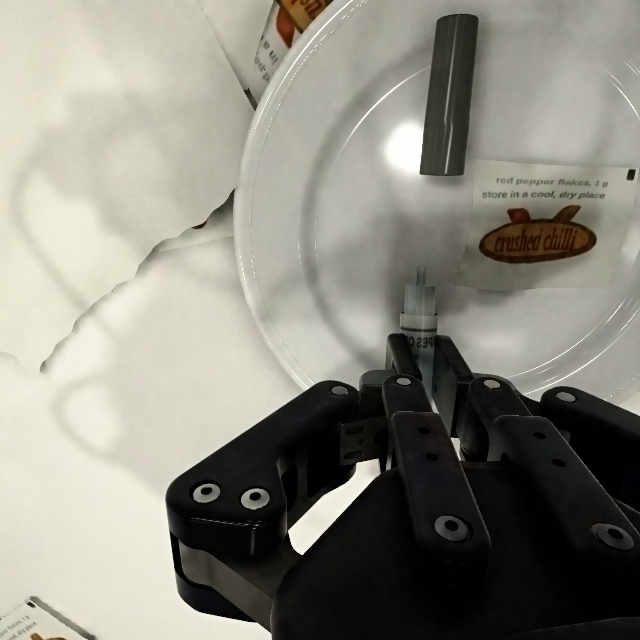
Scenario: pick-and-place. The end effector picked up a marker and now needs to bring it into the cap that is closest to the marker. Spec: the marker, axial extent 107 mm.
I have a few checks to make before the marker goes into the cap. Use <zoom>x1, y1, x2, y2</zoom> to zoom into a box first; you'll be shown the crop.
<zoom>280, 150, 550, 420</zoom>
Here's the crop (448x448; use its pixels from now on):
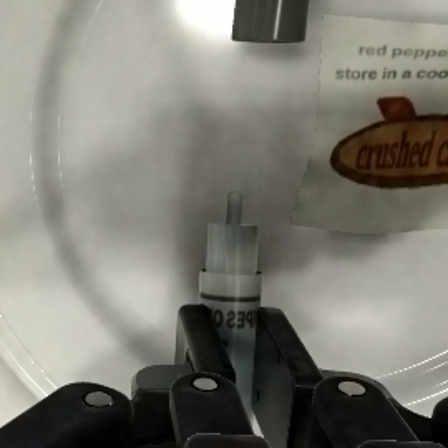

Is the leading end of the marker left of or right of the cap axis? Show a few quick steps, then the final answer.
Leading end at [235, 189], cap at [267, 41]
Gap along the axis ≈ 32.1 mm
Pushed straight in, it lands at [249, 40]
Its miss has a component of 18.3 px left
Scale that way ≈ 4.91 px/mm
Offset = 18.3 / 4.91 = 3.7 mm
Answer: Left

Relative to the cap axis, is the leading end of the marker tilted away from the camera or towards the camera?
Away

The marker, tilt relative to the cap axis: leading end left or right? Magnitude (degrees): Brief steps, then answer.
Leading end at [235, 189]
30 mm back along its center line: [228, 320]
If it were straight, that would be at [223, 312]
The difference has a component of 5.5 px right
At about 4.33 px/mm, that's 5.5 / 4.33 = 1.3 mm
Its back end leans asin(1.3 / 30) = 2° that way, so its leading end points left
Answer: Left, 2°

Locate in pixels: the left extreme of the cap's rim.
[237, 40]

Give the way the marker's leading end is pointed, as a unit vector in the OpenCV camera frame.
[0.02, -0.99, -0.13]
